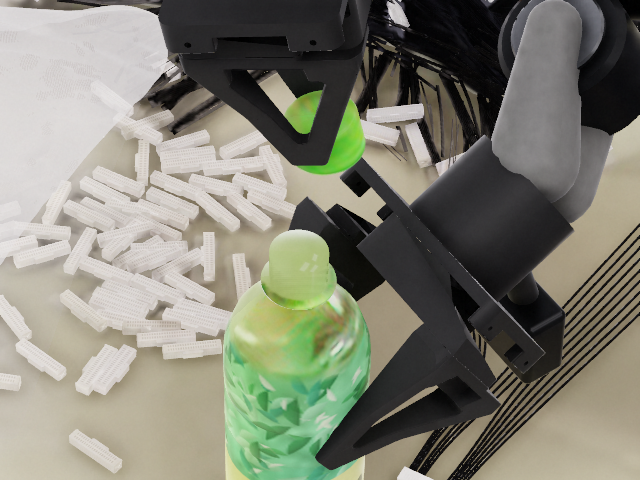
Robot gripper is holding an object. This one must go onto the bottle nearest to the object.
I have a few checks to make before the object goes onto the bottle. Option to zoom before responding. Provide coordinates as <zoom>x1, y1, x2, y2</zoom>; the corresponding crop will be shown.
<zoom>200, 70, 450, 320</zoom>
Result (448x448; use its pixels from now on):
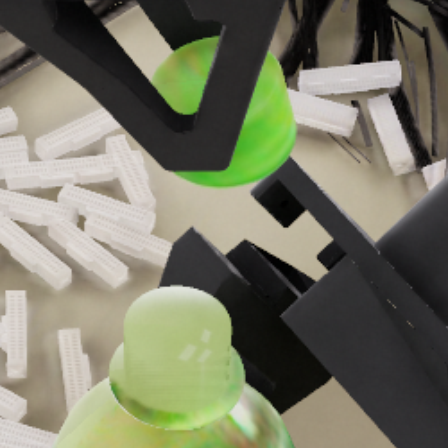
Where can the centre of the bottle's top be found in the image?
[177, 325]
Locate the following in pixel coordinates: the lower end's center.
[229, 142]
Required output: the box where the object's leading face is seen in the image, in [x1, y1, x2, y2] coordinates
[162, 95, 297, 190]
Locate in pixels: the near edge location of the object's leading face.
[227, 190]
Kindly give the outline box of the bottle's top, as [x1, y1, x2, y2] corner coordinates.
[124, 286, 231, 366]
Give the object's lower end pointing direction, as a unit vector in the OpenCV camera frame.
[0.16, 0.69, 0.70]
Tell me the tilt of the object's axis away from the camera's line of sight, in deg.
47°
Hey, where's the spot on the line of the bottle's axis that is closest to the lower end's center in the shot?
[183, 187]
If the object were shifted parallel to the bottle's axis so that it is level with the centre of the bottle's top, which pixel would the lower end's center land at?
[222, 279]
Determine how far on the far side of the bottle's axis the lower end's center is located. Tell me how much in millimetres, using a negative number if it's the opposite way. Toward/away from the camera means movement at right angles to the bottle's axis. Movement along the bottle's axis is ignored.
14.7
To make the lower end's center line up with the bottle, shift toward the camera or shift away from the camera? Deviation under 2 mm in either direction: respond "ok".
Toward
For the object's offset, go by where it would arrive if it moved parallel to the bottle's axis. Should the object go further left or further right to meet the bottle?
left
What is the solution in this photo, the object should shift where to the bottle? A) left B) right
A
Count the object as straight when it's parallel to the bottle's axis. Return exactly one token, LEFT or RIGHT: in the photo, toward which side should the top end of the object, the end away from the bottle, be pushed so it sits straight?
RIGHT
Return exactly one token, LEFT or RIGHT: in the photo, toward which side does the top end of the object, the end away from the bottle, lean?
LEFT
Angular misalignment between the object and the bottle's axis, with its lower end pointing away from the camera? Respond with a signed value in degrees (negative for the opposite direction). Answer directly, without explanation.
-2
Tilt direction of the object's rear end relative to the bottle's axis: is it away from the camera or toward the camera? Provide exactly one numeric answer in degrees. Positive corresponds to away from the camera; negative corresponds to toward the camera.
2
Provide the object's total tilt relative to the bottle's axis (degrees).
12°
